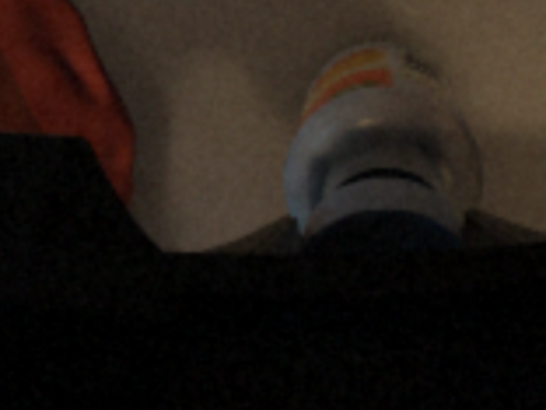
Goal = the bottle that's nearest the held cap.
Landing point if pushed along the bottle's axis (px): (383, 233)
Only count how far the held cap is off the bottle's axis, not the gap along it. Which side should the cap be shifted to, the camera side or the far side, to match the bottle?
The camera side, 2 mm.
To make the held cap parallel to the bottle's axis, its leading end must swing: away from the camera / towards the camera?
Away
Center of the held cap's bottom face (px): (383, 244)
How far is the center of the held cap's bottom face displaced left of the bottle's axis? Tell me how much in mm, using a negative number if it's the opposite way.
0
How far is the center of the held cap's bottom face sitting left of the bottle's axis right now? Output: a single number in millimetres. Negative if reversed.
0
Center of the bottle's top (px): (384, 224)
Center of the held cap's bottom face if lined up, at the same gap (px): (385, 235)
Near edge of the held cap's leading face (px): (381, 177)
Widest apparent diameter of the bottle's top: 126 px
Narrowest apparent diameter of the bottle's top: 109 px
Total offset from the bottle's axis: 3 mm
